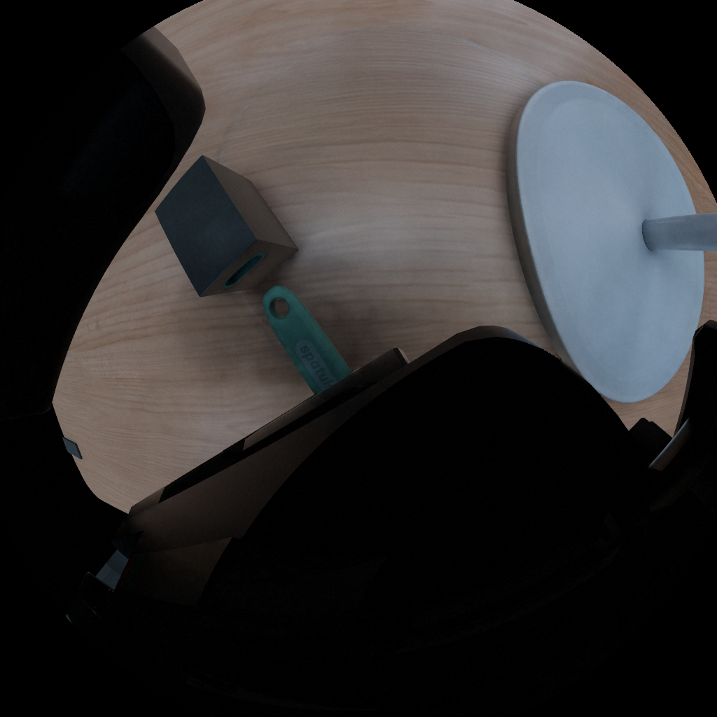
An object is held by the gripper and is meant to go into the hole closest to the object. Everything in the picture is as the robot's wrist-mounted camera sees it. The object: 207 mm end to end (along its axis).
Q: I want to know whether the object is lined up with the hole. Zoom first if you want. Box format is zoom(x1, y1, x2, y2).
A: zoom(170, 220, 360, 410)
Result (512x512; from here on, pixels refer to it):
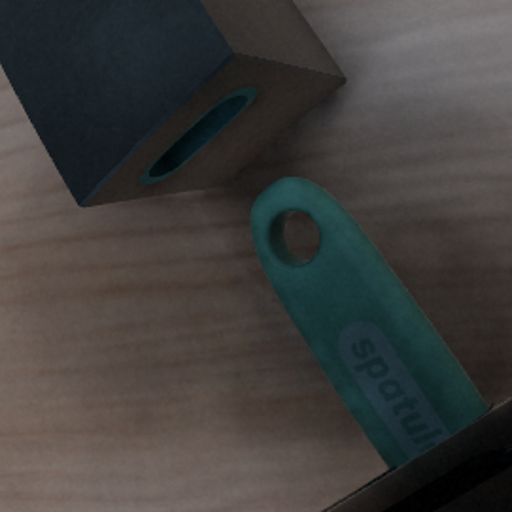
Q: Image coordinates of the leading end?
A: [269, 186]
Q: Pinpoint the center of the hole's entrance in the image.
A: [196, 137]
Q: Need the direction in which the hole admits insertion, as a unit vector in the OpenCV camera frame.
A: [-0.55, -0.81, -0.18]
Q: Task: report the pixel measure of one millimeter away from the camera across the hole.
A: 2.4
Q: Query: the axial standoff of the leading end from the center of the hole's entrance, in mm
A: 10.7 mm
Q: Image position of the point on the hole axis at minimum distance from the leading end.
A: [237, 200]
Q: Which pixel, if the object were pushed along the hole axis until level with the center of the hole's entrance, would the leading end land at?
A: [229, 126]
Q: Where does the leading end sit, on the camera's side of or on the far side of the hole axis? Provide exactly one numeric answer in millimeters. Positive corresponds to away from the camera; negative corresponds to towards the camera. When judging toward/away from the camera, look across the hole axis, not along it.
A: 4.2
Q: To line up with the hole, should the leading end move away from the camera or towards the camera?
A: Towards
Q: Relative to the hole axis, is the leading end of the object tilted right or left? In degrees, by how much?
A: Right, 0.6 deg
